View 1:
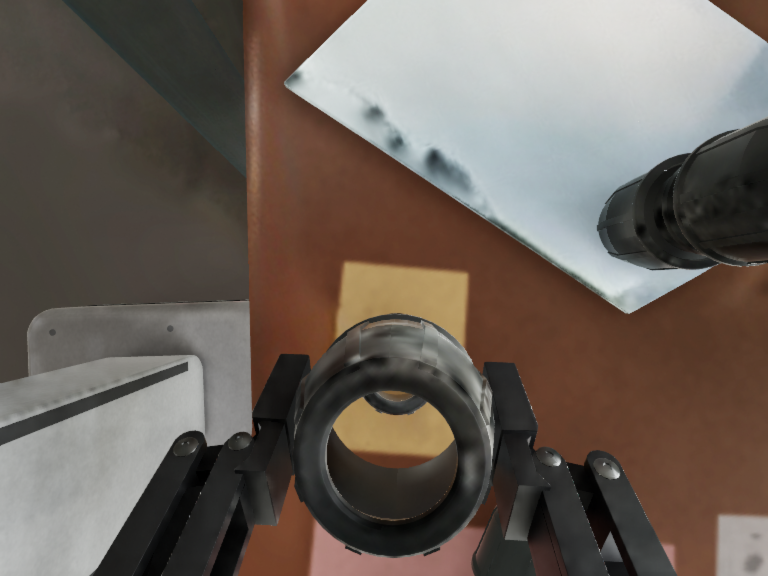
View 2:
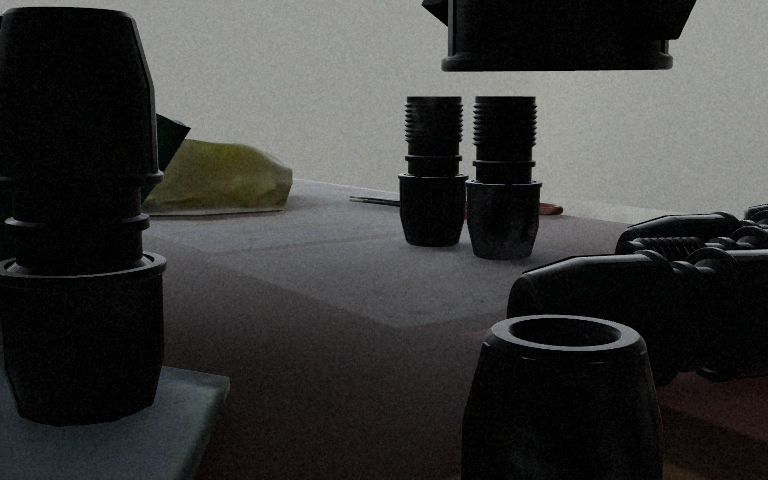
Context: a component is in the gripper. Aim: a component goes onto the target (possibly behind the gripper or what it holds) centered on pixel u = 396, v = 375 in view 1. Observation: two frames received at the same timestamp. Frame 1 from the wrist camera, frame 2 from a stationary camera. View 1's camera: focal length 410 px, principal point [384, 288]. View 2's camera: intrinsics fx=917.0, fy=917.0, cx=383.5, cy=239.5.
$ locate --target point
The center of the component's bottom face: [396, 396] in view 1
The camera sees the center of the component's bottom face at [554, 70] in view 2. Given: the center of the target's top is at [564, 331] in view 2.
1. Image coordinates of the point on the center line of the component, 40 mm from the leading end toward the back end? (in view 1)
[391, 447]
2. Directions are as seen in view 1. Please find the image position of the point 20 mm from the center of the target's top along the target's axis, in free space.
[396, 386]
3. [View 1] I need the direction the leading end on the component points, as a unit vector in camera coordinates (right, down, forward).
[0.05, 0.03, 1.00]
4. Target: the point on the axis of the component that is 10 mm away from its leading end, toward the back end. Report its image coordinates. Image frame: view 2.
[555, 20]
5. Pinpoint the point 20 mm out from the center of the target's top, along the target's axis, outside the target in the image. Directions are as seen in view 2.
[567, 241]
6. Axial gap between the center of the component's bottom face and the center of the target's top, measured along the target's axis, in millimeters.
56.4 mm
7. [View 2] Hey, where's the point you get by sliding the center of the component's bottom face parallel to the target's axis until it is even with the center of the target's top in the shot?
[546, 335]
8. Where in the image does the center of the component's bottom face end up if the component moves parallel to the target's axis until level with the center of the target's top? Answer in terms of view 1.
[396, 361]
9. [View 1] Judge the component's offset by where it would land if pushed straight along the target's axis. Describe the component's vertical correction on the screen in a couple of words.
Move it down
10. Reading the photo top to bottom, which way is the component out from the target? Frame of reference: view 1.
Toward the top
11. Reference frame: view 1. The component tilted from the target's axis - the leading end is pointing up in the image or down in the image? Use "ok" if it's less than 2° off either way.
ok
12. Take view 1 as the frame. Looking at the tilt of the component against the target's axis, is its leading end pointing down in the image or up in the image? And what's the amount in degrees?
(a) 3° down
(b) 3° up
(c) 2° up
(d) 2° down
d
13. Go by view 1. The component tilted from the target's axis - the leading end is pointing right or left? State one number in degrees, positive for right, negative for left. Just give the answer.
1
